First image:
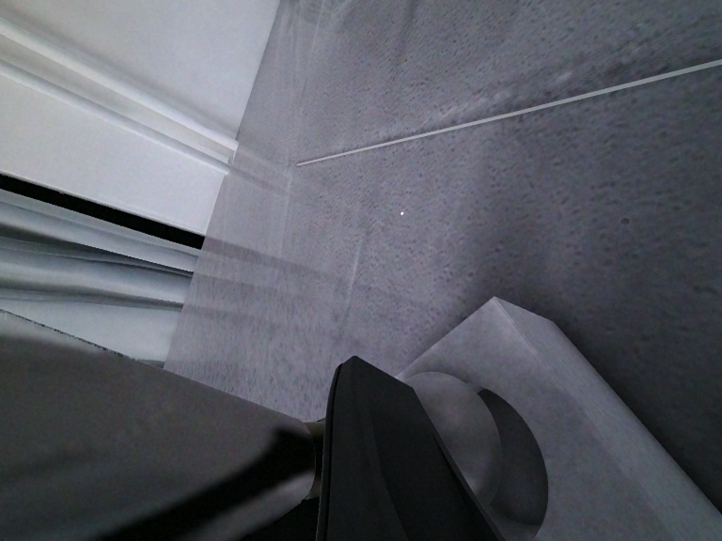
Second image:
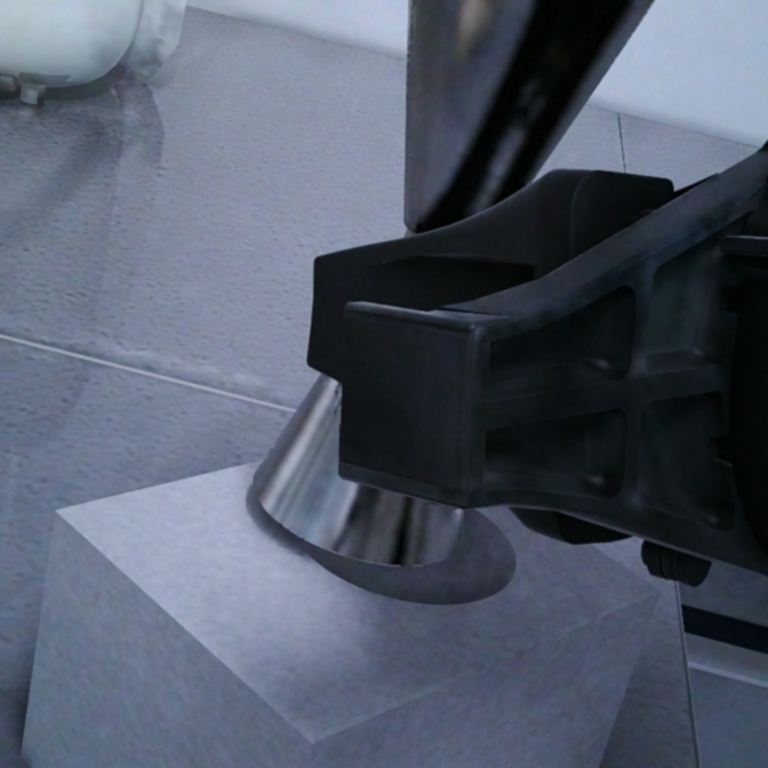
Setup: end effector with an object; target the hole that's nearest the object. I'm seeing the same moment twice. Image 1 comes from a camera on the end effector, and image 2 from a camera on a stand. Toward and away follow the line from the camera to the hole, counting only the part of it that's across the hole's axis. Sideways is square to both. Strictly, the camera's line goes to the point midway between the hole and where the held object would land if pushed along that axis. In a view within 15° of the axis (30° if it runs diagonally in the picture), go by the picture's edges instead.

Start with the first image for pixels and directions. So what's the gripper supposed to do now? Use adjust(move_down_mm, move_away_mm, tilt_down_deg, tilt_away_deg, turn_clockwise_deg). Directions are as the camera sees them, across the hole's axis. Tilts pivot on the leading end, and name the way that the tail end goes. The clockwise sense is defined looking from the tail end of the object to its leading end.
adjust(6.8, -7.2, 0, 5, 0)
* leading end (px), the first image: [434, 441]
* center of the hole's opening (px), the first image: [467, 461]
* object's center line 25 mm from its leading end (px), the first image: [386, 447]
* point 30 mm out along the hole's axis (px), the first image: [402, 477]
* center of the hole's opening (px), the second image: [404, 537]
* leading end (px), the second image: [358, 506]
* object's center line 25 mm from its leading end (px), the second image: [395, 389]
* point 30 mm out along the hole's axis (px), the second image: [440, 397]
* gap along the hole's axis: 3 mm
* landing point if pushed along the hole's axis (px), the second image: [354, 521]
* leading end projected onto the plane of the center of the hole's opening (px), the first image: [440, 440]
